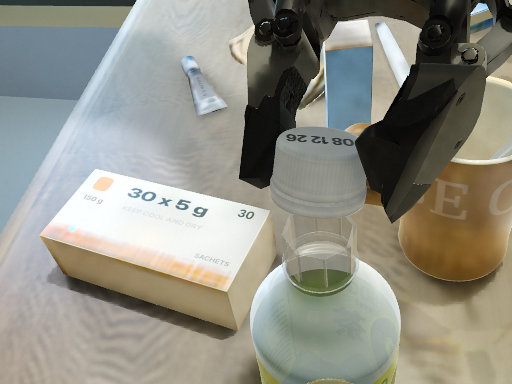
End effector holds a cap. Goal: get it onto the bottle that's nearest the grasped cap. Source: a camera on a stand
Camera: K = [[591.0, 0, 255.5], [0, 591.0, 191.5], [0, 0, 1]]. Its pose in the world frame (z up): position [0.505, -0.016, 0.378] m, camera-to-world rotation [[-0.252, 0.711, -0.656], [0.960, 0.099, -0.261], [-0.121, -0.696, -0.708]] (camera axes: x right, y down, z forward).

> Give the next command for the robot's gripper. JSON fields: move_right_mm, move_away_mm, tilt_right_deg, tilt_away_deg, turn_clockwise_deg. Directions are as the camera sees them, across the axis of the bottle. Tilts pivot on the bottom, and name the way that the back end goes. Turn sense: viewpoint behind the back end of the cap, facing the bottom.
{"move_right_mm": 0.2, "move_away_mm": -0.6, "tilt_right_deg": -10, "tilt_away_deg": -21, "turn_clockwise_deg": 0}

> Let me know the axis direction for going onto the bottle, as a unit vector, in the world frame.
[0.00, 0.00, -1.00]

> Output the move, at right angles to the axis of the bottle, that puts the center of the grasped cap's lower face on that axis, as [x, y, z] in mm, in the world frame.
[0.6, 0.4, 0.0]

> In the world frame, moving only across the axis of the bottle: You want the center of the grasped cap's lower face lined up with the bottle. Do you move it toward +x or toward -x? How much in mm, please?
0.6 mm +x

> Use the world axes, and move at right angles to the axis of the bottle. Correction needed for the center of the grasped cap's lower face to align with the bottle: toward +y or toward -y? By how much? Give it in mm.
0.4 mm +y

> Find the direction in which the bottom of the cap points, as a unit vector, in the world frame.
[0.38, -0.08, -0.92]

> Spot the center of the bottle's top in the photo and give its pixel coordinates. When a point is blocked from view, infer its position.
[319, 229]

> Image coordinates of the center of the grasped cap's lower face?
[316, 198]

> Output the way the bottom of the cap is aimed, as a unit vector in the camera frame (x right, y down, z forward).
[-0.07, 0.90, 0.42]

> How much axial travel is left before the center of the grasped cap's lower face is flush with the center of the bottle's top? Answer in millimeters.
15.4 mm

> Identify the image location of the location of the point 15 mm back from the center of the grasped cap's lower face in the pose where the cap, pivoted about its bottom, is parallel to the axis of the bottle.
[314, 166]

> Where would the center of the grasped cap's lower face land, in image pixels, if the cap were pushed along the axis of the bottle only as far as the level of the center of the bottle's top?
[318, 228]

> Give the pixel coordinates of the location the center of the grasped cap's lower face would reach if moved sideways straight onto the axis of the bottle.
[317, 200]

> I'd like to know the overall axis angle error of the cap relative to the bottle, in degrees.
23
